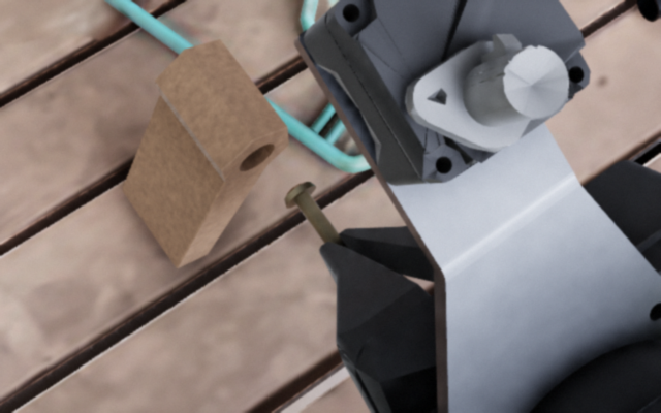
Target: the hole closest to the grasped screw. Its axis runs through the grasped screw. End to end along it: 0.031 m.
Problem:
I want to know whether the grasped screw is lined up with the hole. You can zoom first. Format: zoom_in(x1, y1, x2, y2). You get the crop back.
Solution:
zoom_in(200, 80, 410, 290)
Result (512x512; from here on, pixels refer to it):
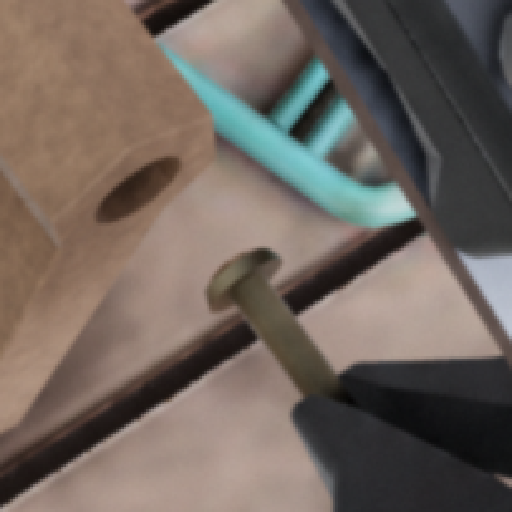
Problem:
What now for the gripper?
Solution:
Shift the grasped screw 3.4 mm left and 2.6 mm away from the camera. Then guide it straight in.
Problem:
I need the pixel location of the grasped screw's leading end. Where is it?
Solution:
(231, 265)
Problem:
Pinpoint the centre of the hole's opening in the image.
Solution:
(138, 190)
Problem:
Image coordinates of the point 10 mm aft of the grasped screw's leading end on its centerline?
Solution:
(281, 333)
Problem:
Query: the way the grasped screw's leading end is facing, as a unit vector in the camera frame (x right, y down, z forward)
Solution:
[-0.58, -0.79, 0.21]
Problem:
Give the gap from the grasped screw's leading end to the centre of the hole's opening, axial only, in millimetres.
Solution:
15.0
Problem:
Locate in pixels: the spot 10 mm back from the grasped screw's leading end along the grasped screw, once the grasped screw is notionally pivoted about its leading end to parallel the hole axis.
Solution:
(282, 332)
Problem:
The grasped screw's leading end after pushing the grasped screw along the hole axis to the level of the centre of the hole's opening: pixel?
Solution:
(156, 167)
